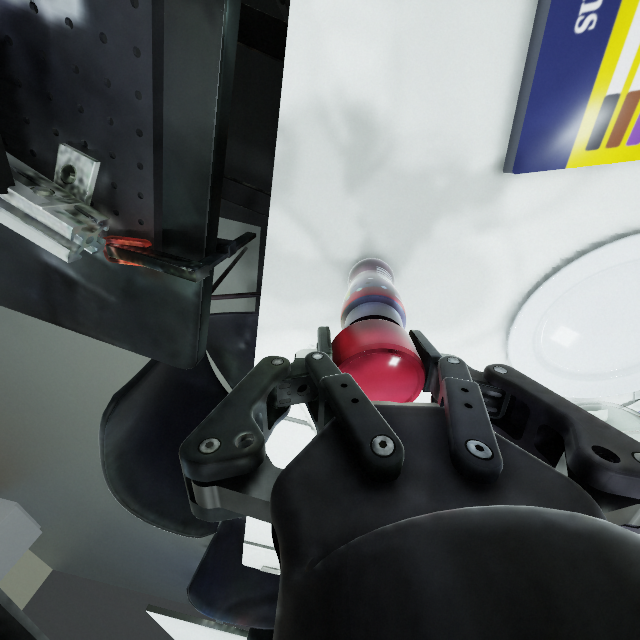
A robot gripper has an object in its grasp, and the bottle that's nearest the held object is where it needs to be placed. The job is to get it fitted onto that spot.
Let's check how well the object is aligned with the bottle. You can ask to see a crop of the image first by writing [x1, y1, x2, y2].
[300, 290, 420, 410]
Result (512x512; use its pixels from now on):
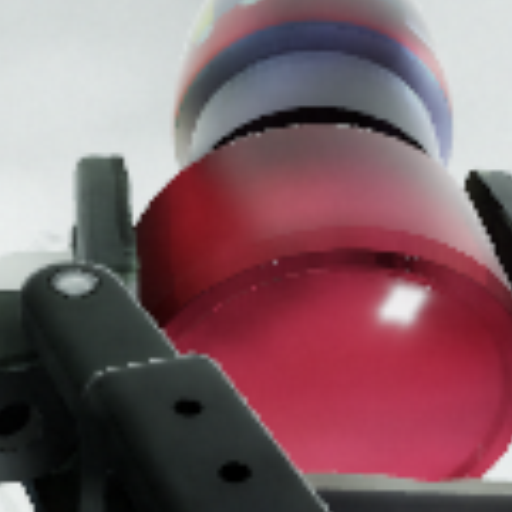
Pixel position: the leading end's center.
[299, 274]
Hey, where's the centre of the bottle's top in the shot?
[314, 220]
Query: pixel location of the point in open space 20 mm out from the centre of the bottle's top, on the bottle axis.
[320, 302]
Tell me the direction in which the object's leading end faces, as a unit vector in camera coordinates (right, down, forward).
[0.04, -0.50, 0.87]
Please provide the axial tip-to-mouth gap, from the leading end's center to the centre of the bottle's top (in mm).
17
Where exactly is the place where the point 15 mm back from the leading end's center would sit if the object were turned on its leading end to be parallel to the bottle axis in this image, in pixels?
[302, 344]
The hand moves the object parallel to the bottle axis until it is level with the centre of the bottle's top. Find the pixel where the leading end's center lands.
[296, 208]
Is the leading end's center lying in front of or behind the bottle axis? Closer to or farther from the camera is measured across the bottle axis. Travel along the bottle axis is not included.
In front
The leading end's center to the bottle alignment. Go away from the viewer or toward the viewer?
Away
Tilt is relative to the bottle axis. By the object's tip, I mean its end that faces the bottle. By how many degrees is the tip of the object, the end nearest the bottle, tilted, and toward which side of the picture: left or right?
6° to the left
